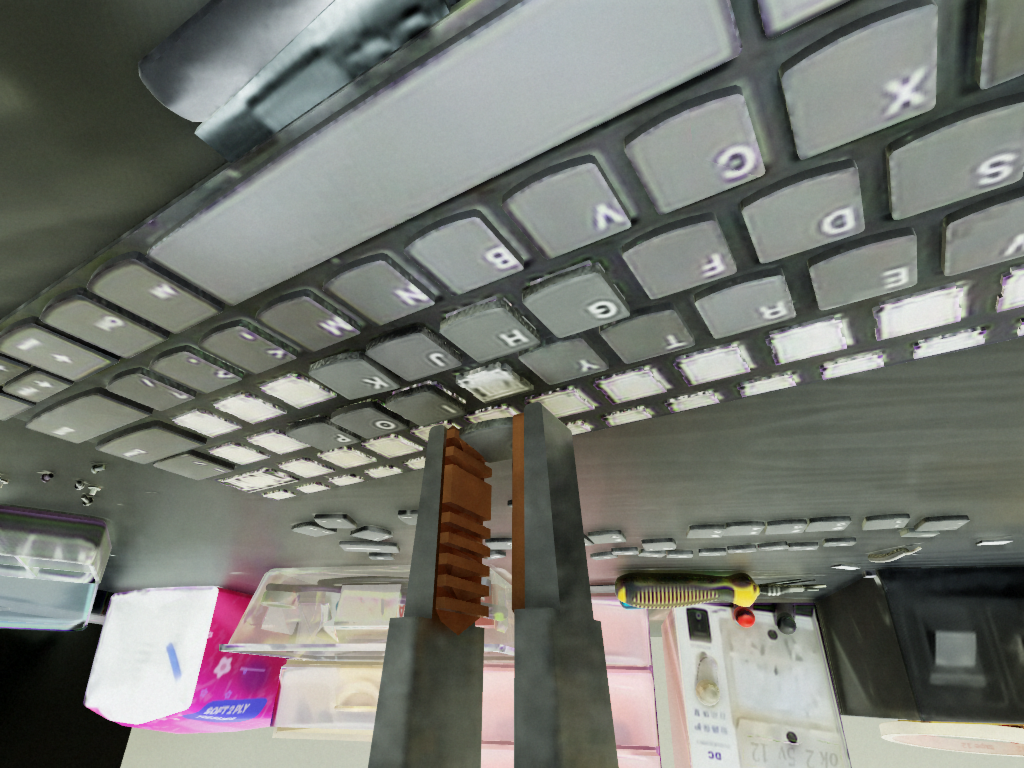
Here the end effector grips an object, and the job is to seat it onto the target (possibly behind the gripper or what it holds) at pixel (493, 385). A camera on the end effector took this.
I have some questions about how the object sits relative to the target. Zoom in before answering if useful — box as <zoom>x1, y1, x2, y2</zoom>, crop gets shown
<zoom>430, 350, 580, 500</zoom>
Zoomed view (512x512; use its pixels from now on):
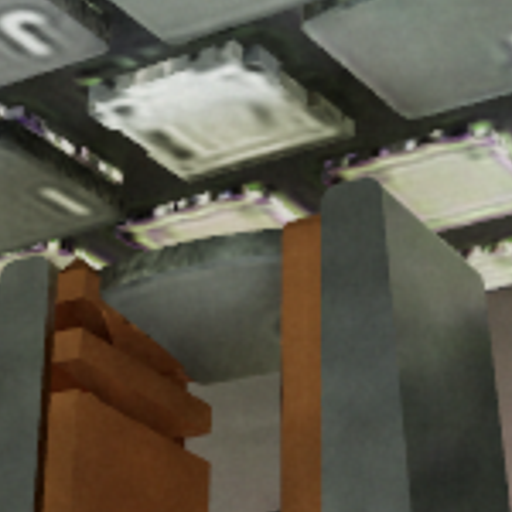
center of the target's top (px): (216, 121)
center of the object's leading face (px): (246, 293)
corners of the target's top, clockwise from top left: (75, 105), (248, 51), (354, 137), (188, 183)
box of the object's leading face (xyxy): [82, 217, 402, 360]
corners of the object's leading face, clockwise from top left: (82, 263), (298, 217), (402, 323), (200, 360)
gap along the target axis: 13 mm
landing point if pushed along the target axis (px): (251, 120)
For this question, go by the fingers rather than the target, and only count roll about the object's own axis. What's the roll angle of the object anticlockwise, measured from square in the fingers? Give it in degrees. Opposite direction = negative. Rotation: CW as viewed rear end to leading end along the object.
-1
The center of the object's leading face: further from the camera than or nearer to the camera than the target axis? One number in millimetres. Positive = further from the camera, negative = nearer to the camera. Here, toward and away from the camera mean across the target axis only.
0
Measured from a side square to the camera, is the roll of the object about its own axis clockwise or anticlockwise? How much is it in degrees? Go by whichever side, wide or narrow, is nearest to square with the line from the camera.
anticlockwise, 30°
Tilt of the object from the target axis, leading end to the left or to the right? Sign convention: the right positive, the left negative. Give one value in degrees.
1
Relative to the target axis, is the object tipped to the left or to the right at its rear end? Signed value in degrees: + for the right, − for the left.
-1
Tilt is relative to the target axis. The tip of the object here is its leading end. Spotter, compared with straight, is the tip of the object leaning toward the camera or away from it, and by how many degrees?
Away from the camera, 4°
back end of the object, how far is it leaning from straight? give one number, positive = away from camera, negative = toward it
-4°
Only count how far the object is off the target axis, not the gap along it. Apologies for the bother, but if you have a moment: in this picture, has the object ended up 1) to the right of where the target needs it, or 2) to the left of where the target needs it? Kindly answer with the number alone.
1
